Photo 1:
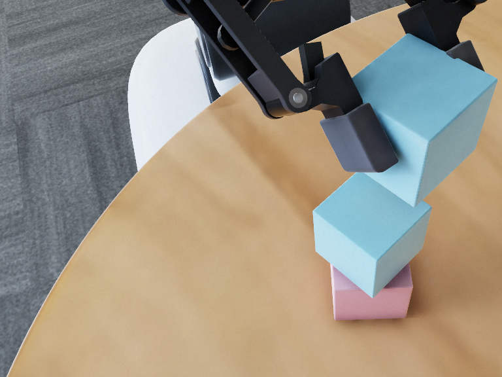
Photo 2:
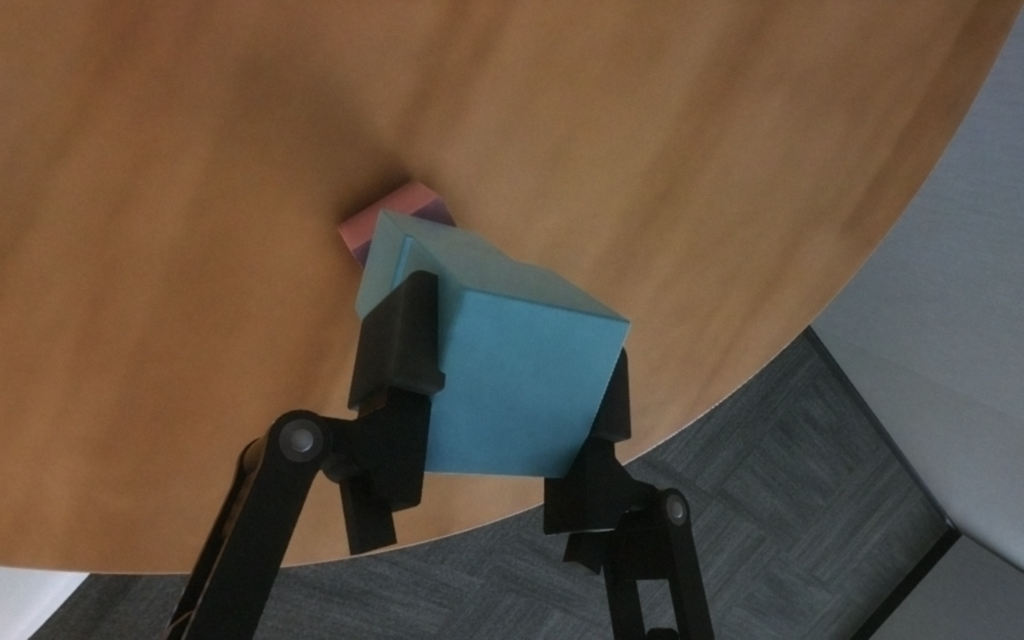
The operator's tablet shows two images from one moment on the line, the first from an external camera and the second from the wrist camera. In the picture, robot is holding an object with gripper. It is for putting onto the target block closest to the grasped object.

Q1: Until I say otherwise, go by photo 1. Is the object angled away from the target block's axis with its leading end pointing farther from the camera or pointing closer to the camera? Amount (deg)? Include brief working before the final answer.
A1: Leading end at (405, 152)
30 mm back along its center line: (417, 82)
If it were straight, that would be at (416, 83)
The difference has a component of 0.5 px farther from the camera
At about 2.62 px/mm, that's 0.5 / 2.62 = 0.2 mm
Its tail end leans asin(0.2 / 30) = 0° that way
Answer: 0°
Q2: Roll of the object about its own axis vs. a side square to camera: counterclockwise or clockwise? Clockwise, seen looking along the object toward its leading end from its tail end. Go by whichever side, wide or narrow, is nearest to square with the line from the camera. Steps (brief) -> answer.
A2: Across its leading end, its midline runs from (368, 128) to (446, 178)
Square to the camera, that would run from (358, 145) to (455, 159)
So it's rolled about 31° clockwise
Answer: clockwise
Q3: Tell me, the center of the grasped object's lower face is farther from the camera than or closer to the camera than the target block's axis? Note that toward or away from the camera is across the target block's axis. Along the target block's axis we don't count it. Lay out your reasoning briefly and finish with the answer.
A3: Photo 1: leading end at (405, 152), target block at (371, 208)
Photo 2: leading end at (463, 323), target block at (446, 304)
Let g be the gap along the axis, d the offset away from photo 1's camera, and s the offset to the right in photo 1
s ≈ 8.9 mm
In photo 1 it looks 18.4 mm out along the axis: 0.55 g + 0.83 d - 0.03 s = 18.4
In photo 2 it looks 5.1 mm out along the axis: 0.46 g - 0.3 d - 0.84 s = 5.1
Solving: g = 29.3 mm, d = 3.1 mm
Answer: farther
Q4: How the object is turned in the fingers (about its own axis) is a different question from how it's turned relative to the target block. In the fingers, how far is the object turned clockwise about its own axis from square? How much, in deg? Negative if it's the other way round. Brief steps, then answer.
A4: Across its leading end, its midline runs from (368, 128) to (446, 178)
Square in the fingers, that would run from (373, 125) to (441, 182)
So it's rolled about 8° counterclockwise
Answer: -8
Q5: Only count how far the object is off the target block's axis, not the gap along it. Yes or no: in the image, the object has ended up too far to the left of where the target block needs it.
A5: No
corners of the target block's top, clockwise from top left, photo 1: (311, 210), (366, 161), (433, 206), (377, 262)
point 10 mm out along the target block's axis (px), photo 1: (373, 192)
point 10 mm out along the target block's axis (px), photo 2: (459, 319)
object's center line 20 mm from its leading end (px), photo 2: (500, 367)
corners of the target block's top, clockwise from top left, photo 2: (404, 233), (517, 260), (482, 365), (373, 351)
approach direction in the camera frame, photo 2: [-0.39, -0.37, 0.84]
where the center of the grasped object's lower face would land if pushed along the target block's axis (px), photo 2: (424, 278)
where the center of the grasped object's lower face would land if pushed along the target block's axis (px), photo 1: (398, 204)
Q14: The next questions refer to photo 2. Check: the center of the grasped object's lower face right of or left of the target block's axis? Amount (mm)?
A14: 5.2 mm left
